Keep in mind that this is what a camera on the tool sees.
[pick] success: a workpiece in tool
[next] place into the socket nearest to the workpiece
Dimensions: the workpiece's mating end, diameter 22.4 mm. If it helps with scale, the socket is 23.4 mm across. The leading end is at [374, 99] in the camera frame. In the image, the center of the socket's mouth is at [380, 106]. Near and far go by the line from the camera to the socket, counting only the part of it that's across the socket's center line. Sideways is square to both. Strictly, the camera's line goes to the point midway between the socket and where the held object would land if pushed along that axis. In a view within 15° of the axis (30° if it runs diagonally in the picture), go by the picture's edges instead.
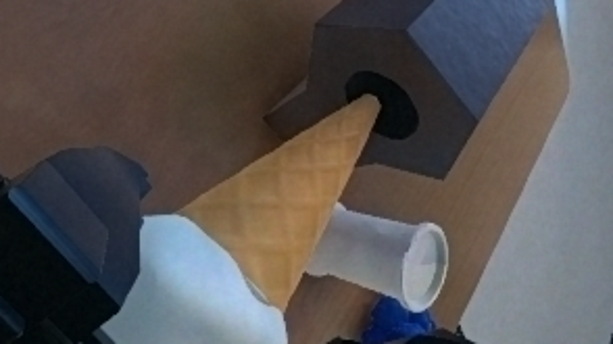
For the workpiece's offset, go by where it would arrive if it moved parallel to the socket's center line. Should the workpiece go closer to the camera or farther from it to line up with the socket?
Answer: Farther

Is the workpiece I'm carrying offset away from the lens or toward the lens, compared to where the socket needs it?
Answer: It's offset toward the lens.

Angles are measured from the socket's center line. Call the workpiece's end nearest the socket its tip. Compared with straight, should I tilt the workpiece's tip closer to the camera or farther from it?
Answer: Farther from the camera.

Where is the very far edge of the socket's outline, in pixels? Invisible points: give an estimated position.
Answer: [364, 124]

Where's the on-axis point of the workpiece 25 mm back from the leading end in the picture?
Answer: [313, 168]

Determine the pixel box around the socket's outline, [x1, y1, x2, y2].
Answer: [345, 71, 418, 139]

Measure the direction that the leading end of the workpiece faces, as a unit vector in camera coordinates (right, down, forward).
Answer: [0.54, -0.61, 0.58]

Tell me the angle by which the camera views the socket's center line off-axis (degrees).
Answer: 53

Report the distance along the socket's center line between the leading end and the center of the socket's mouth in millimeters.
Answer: 3.7 mm

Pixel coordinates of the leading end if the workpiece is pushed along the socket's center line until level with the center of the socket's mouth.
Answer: [382, 91]

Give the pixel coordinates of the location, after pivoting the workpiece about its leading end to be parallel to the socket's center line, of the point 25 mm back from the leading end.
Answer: [316, 165]
